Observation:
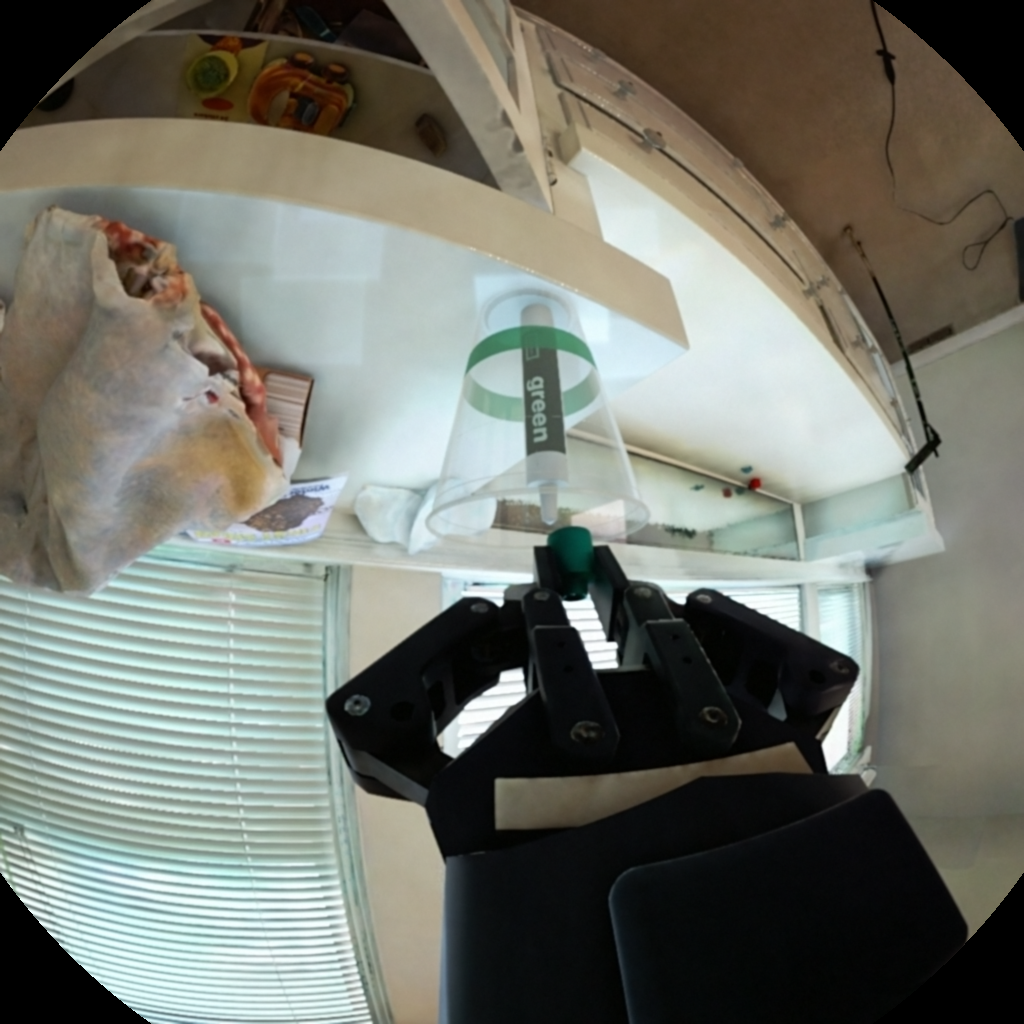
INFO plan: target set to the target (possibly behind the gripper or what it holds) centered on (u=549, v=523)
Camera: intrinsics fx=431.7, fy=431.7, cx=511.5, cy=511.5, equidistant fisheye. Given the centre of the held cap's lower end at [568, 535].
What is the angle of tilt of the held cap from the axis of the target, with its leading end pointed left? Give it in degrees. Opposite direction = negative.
2
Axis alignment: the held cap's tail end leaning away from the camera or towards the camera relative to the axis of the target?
Towards
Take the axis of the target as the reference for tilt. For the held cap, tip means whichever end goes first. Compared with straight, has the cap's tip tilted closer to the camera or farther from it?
Farther from the camera.
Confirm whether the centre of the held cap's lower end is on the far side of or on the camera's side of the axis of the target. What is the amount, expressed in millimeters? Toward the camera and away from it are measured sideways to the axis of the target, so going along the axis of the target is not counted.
4.5 mm to the far side
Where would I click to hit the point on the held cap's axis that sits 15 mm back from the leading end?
[571, 569]
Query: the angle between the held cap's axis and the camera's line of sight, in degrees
60
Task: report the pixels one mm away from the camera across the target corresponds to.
0.6
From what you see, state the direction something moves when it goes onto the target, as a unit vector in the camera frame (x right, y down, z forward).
[-0.02, -0.96, 0.28]
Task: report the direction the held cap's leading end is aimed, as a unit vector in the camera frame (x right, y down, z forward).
[-0.02, -0.84, 0.55]
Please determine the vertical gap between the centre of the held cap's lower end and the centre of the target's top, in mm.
4.6
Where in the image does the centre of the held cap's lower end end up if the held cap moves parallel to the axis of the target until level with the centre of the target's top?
[567, 524]
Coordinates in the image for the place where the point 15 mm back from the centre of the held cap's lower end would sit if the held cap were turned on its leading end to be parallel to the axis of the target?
[570, 572]
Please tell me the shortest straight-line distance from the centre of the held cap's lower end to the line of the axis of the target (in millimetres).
8.5
